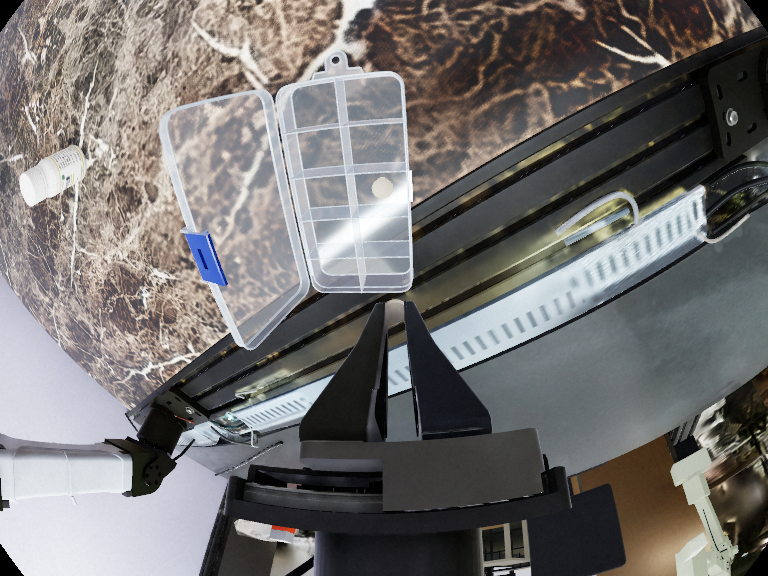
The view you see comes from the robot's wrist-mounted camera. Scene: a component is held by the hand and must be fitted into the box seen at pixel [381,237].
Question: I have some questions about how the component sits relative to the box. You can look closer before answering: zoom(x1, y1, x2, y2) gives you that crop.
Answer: zoom(340, 190, 500, 350)
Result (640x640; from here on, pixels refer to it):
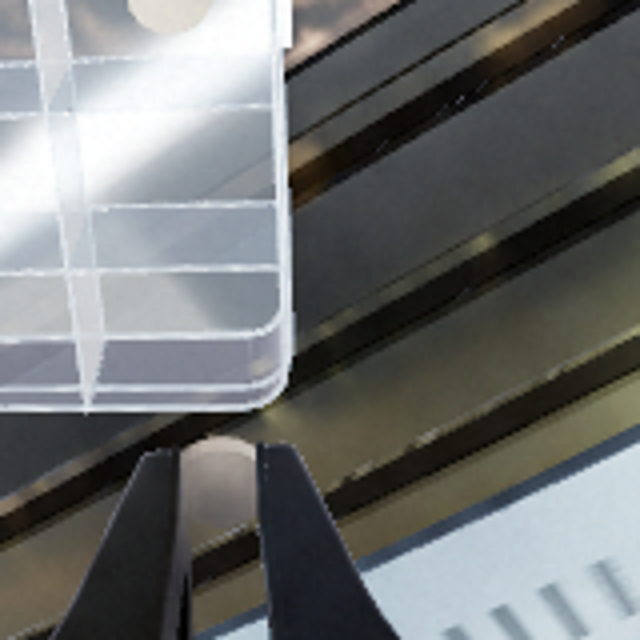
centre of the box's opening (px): [167, 191]
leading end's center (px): [220, 469]
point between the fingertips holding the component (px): [222, 478]
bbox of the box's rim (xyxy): [49, 108, 279, 269]
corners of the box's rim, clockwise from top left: [49, 116], [272, 108], [279, 264], [70, 269]
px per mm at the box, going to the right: 7.3
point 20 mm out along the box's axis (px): [152, 265]
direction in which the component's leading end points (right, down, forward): [0.00, -0.59, 0.81]
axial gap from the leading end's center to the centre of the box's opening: 36.4 mm
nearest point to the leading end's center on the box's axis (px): [137, 338]
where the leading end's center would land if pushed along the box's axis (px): [234, 308]
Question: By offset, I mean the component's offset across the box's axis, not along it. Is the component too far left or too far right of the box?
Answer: right
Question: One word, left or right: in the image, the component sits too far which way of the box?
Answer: right
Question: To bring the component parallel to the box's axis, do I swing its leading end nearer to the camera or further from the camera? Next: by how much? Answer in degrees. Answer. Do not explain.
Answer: nearer, 1 degree
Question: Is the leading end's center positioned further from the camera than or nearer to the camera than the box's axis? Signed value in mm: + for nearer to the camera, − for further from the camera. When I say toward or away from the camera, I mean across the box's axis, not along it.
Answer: -17.4
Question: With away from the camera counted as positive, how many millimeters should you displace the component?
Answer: -17.4 mm
